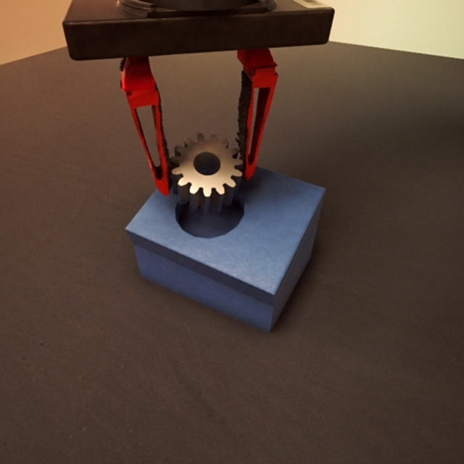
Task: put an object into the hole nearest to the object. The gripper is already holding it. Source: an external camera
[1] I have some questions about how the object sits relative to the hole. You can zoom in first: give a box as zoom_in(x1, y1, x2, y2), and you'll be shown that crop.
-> zoom_in(120, 130, 280, 290)
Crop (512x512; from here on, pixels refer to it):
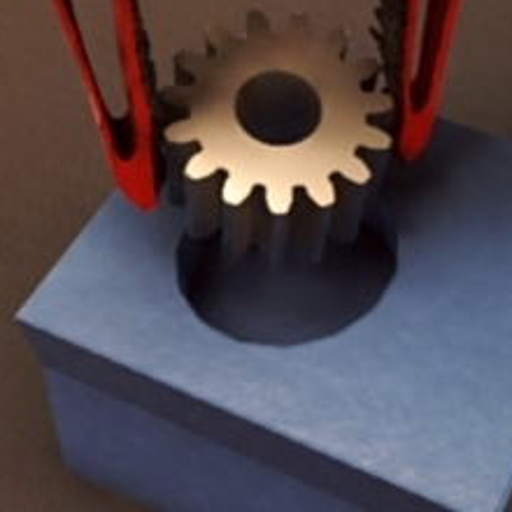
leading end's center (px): (271, 174)
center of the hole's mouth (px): (286, 251)
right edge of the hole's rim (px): (396, 229)
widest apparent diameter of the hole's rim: 224 px
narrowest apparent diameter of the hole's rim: 177 px
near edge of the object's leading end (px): (287, 271)
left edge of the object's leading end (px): (164, 188)
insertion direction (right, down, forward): [0.07, 0.54, 0.84]
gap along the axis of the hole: 7.2 mm
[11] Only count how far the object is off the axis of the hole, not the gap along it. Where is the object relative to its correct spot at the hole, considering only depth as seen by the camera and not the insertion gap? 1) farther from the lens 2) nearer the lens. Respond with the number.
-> 1
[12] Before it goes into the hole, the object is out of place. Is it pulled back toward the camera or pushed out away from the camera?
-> Pushed out
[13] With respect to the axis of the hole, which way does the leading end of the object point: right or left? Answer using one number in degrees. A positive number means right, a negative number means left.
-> -8
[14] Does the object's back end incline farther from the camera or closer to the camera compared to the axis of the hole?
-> closer
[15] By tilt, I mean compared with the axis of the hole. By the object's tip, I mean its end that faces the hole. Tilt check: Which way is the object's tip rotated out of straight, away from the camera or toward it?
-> The tip is rotated 15° away from the camera.
